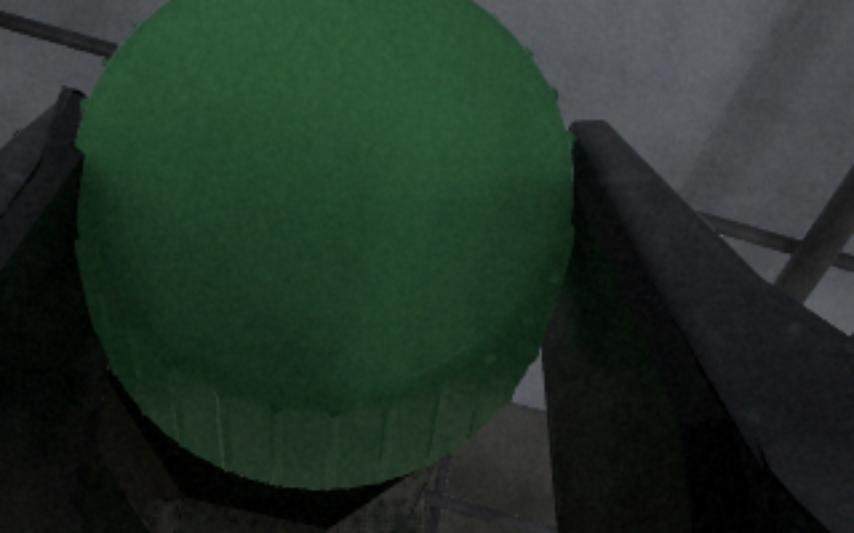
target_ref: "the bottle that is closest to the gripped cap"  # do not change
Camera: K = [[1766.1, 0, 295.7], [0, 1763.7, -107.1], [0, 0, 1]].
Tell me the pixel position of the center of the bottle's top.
[288, 351]

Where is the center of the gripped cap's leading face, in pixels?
[319, 259]

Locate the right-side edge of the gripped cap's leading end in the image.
[550, 319]

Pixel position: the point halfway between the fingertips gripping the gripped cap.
[327, 97]

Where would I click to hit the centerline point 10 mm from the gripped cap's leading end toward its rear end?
[321, 202]

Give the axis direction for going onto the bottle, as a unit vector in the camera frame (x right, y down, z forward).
[-0.13, 0.64, 0.75]

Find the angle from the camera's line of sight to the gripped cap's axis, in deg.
24.3

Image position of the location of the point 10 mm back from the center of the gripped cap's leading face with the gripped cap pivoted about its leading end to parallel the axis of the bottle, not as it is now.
[338, 194]

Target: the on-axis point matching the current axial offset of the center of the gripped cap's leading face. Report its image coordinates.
[318, 249]

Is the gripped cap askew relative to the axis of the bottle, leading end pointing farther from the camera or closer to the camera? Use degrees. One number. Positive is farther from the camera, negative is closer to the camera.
+6.2

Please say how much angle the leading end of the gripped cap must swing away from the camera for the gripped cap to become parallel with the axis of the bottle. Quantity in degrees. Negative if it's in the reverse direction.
-6.2

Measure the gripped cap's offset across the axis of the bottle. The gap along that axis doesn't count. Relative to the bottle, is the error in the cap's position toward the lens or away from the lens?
Toward the lens

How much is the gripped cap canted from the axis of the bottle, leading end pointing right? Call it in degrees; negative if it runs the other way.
+5.9

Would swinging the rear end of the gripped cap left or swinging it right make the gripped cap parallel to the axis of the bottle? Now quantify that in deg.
5.9 degrees right
